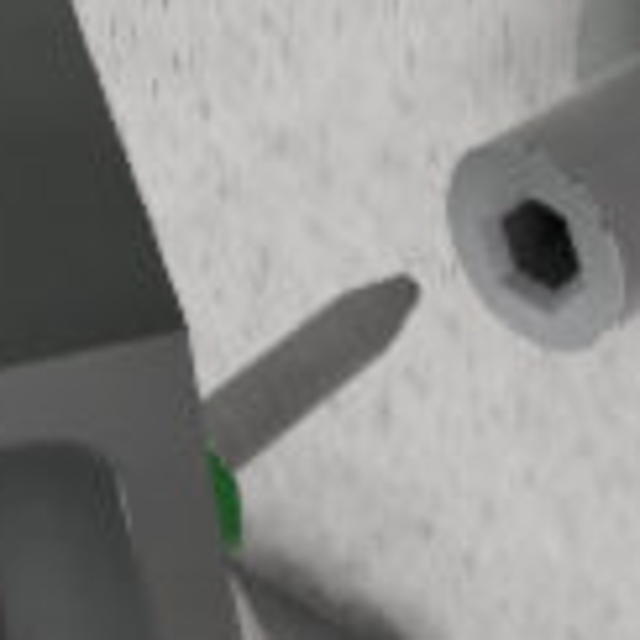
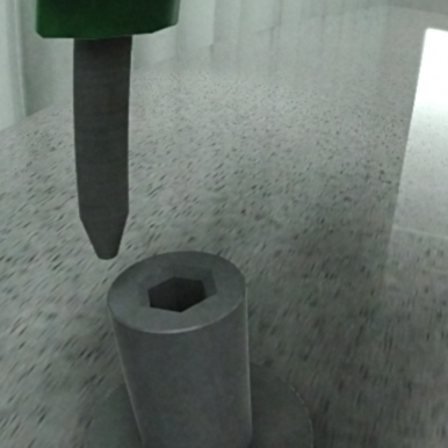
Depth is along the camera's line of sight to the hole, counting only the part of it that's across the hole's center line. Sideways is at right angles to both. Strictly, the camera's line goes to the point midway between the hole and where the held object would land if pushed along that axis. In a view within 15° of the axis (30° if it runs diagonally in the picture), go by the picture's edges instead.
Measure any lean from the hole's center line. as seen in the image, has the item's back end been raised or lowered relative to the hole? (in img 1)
it's been lowered.

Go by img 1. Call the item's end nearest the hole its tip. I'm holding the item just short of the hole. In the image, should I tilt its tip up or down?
Down

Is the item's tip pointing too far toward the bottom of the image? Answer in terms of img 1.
No

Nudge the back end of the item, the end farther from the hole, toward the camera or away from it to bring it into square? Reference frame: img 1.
Away from it

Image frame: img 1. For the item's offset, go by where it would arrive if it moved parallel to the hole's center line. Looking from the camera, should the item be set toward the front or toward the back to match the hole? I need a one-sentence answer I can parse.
It should be set toward the front.

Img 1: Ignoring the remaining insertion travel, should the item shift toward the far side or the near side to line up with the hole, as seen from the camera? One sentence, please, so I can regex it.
It should shift toward the near side.

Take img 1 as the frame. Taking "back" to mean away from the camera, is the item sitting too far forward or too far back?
too far back
